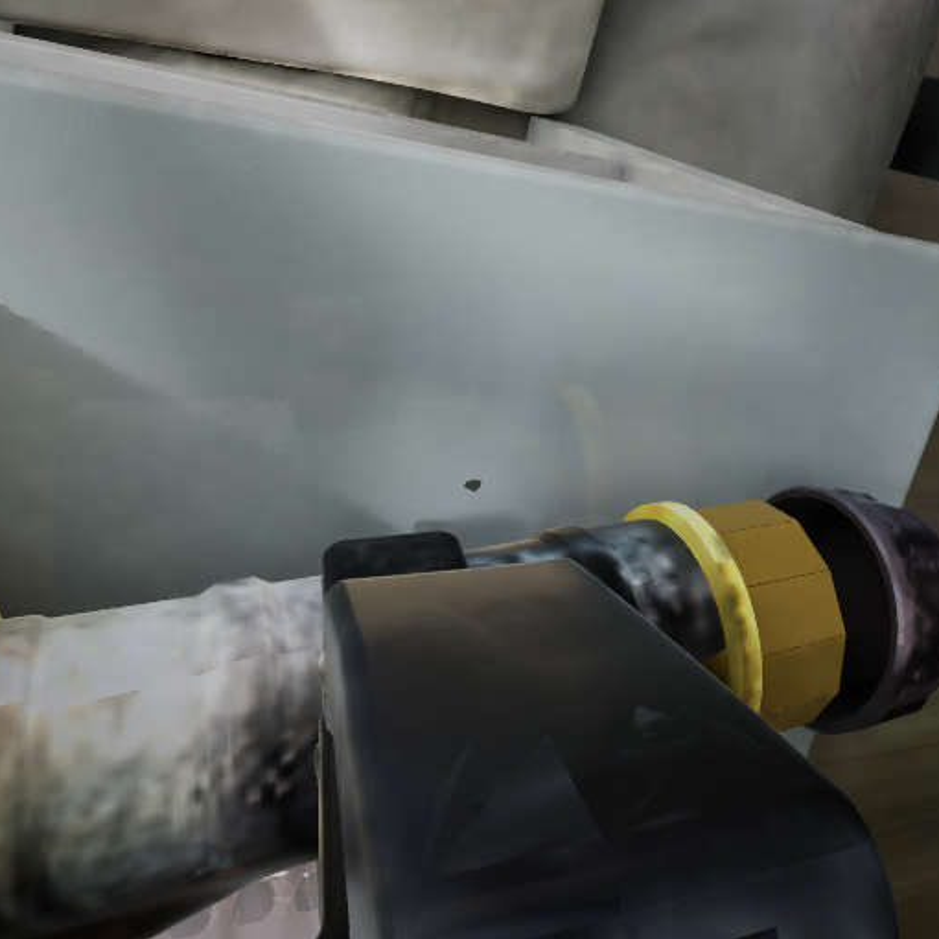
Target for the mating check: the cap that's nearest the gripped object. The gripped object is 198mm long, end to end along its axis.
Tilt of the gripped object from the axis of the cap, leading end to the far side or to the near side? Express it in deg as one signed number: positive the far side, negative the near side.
-4.2
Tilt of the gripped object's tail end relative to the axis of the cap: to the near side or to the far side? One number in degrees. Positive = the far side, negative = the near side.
+4.2
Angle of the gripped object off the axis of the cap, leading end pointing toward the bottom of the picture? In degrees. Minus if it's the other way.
-7.1
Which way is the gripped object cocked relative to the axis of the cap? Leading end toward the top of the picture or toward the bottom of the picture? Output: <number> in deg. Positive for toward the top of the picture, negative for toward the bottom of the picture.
+7.1
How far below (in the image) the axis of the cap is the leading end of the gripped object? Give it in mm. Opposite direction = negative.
+0.2
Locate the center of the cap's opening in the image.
[805, 604]
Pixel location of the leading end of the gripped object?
[767, 608]
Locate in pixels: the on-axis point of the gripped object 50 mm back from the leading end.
[555, 656]
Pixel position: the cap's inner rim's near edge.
[889, 599]
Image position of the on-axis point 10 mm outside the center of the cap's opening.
[771, 606]
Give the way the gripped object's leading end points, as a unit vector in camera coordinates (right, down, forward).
[0.88, -0.02, 0.47]
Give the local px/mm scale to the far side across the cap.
3.2
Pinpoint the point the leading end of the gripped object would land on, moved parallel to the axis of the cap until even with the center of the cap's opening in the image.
[807, 605]
